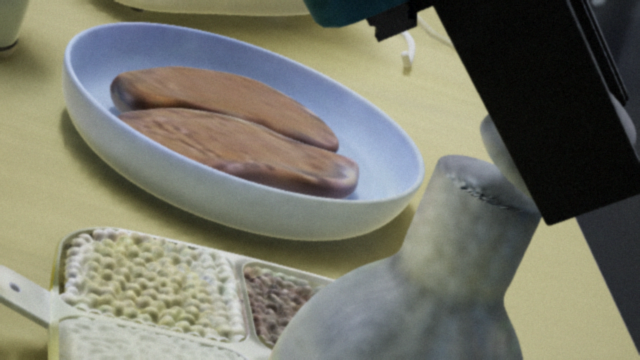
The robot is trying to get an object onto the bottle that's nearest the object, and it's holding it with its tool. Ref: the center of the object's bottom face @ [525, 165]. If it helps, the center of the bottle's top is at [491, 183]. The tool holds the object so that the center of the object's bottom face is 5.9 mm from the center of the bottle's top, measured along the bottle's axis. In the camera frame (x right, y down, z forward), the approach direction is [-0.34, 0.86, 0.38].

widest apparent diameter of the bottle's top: 118 px
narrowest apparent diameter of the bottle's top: 39 px
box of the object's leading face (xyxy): [476, 119, 573, 213]
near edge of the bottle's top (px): [483, 202]
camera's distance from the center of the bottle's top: 32.2 cm
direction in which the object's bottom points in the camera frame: [-0.58, 0.66, 0.48]
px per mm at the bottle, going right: 4.4
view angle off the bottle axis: 71°
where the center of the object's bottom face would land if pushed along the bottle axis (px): [515, 187]
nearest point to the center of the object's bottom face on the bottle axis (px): [501, 161]
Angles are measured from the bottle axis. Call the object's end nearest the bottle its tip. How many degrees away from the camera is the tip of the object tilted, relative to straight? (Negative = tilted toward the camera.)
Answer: 6°
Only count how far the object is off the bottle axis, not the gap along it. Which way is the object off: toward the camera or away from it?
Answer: Away from the camera, 4.2 mm.
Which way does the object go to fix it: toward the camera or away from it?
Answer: Toward the camera, 4.2 mm.
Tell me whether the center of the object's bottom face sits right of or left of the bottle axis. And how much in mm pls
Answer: right, 5.3 mm
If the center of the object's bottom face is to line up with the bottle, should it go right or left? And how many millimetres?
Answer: left, 5.3 mm
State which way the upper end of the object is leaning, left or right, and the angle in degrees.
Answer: Right, 18 degrees
